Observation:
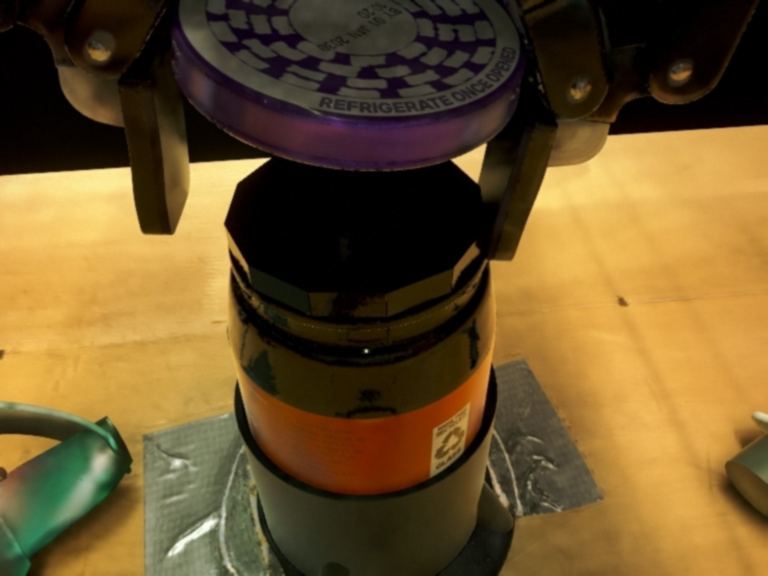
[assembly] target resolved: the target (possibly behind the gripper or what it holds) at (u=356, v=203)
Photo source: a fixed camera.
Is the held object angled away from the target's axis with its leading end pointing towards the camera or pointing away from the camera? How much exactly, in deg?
6° away

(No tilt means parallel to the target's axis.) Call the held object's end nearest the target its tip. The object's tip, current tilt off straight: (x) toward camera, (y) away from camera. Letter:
y

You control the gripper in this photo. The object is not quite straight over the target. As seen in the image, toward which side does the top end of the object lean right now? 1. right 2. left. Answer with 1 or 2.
1

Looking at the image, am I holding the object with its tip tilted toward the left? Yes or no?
Yes

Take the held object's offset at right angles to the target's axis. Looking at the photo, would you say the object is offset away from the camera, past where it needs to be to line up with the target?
Yes

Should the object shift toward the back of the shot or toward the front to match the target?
Toward the front
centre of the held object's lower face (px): (350, 60)
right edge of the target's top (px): (484, 198)
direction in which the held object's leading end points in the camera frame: [-0.13, 0.64, 0.76]
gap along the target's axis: 33.6 mm
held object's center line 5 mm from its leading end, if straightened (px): (349, 34)
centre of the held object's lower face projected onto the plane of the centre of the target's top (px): (356, 199)
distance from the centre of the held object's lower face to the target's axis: 1.6 mm
